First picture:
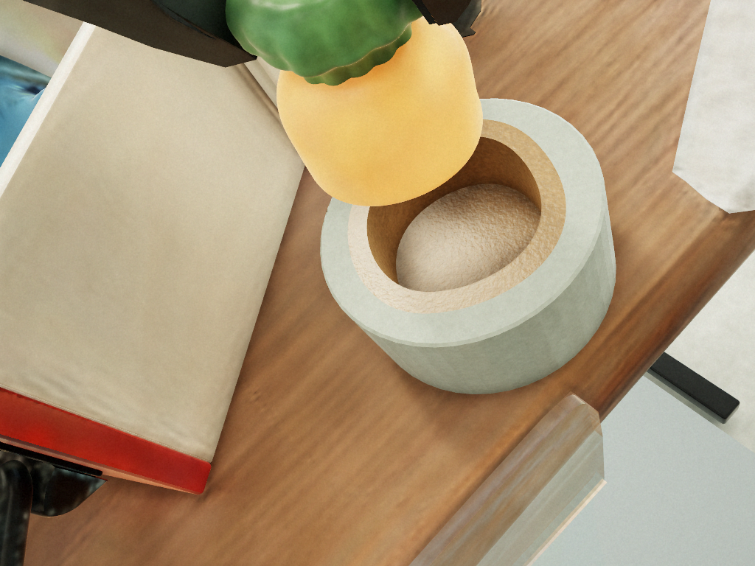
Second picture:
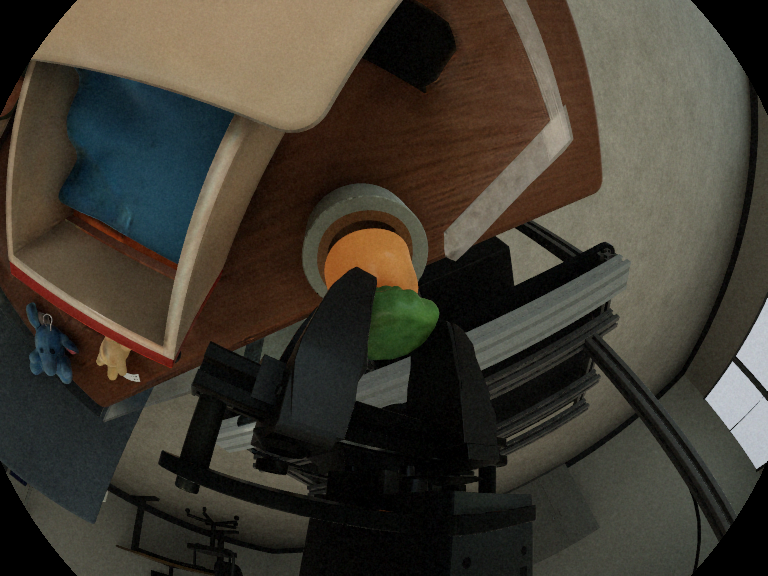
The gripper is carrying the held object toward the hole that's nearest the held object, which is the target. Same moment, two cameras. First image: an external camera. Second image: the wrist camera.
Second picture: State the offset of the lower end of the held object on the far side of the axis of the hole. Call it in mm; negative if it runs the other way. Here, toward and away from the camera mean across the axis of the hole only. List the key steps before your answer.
The second picture: leading end at (368, 267), hole at (366, 258)
The first picture: leading end at (391, 126), hole at (449, 209)
Let g be the gap along the axis, d the offset away from the second picture's camera, and s the offset to the right in the second picture
s ≈ -0.5 mm
In the second picture it looks 3.6 mm out along the axis: 0.45 g + 0.89 d = 3.6
In the first picture it looks 20.8 mm out along the axis: 0.62 g - 0.75 d + 0.21 s = 20.8
Solving: g = 24.0 mm, d = -8.1 mm
=> -8.1

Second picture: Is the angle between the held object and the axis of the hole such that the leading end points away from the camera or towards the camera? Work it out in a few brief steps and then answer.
If it were straight, the held object would be seen about 28° from end-on
It's seen about 37° from end-on
Its tail end leans 37 - 28 = 9° away from the camera, so its leading end points towards the camera
=> Towards

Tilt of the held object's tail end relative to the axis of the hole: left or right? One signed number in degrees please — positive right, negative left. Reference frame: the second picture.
1
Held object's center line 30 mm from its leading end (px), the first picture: (341, 14)
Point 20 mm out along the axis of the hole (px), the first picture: (421, 155)
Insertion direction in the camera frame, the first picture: [0.38, 0.46, 0.80]
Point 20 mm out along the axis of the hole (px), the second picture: (372, 277)
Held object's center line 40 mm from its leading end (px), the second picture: (391, 335)
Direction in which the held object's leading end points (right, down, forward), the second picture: [-0.23, -0.62, 0.75]
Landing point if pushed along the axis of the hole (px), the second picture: (361, 245)
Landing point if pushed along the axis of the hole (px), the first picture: (428, 193)

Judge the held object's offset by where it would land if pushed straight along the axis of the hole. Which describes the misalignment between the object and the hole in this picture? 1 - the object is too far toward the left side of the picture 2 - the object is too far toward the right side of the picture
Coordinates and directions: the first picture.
1

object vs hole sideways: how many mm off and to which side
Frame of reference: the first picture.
2.5 mm, left

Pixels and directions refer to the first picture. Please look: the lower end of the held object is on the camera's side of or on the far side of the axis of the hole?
Far side
